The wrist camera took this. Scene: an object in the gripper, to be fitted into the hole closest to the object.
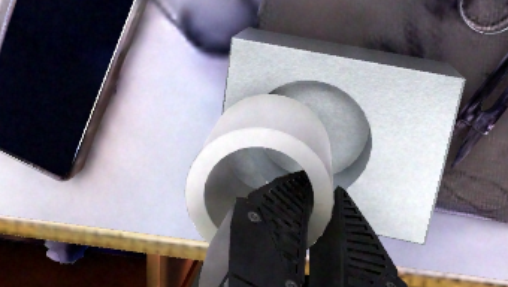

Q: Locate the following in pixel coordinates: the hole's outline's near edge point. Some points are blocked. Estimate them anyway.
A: (326, 82)
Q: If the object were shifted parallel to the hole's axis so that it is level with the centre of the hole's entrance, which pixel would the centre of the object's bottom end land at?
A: (272, 145)
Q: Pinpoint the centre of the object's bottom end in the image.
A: (270, 151)
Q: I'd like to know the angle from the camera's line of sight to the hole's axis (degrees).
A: 23°
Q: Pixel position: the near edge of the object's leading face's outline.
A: (286, 95)
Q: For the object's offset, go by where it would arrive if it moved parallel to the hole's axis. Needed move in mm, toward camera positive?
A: 9.0 mm
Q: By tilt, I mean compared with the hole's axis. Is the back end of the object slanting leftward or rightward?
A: It slants rightward.
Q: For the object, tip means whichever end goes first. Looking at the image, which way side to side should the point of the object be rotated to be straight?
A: Right
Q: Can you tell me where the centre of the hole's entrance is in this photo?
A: (308, 140)
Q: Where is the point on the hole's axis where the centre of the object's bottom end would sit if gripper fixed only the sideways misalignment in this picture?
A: (307, 146)
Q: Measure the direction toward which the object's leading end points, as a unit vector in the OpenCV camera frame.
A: [0.04, -0.20, 0.98]
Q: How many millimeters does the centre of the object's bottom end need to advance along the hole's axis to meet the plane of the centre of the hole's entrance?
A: 7.3 mm
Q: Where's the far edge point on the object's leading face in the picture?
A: (254, 203)
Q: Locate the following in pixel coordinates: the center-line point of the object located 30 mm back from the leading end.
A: (263, 180)
